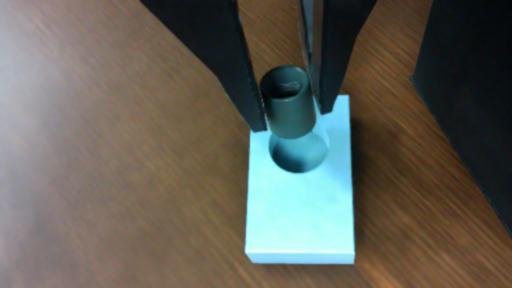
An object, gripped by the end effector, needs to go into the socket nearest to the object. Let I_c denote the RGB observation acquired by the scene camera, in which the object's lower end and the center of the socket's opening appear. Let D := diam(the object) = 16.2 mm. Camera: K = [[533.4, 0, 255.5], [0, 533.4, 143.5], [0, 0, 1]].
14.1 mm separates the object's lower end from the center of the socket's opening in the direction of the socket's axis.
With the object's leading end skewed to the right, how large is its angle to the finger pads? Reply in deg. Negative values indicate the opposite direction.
2
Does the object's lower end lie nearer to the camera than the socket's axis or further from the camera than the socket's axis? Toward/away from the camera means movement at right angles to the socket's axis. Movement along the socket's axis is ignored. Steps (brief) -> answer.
Leading end at (292, 121), socket at (298, 144)
Gap along the axis ≈ 14.1 mm
Pushed straight in, it lands at (295, 138)
Its miss has a component of 6.2 px further from the camera
Scale that way ≈ 2.58 px/mm
Offset = 6.2 / 2.58 = 2.4 mm
Answer: Further
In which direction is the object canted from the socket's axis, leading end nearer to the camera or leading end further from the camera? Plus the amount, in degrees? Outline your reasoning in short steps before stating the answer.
If it were straight, the object would be seen about 26° from end-on
It's seen about 41° from end-on
Its rear end leans 41 - 26 = 15° further from the camera, so its leading end points nearer to the camera
Answer: 15° nearer
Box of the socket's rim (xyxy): [268, 117, 329, 173]
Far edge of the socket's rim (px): (293, 117)
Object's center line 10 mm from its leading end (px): (288, 101)
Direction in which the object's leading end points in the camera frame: [0.18, 0.62, 0.77]
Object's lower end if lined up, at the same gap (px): (295, 127)
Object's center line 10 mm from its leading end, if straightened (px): (289, 107)
